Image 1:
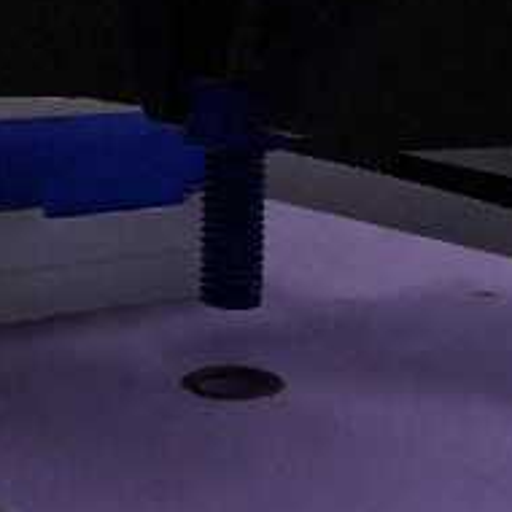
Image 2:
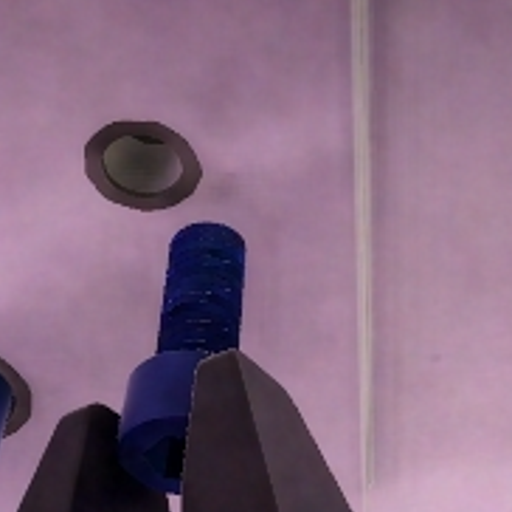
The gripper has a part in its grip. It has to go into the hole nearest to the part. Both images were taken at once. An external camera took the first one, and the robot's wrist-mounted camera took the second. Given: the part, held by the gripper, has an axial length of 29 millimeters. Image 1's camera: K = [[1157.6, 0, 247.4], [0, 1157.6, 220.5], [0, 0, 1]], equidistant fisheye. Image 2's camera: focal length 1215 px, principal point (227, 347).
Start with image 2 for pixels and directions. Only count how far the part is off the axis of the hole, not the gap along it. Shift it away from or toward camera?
Toward

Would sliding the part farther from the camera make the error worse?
Yes

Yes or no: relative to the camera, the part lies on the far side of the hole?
Yes

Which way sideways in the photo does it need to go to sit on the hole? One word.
left

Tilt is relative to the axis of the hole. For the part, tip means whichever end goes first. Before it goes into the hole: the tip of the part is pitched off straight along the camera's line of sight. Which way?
Toward the lens

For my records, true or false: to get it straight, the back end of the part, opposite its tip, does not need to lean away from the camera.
True

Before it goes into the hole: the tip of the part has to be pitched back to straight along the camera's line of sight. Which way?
Away from the lens
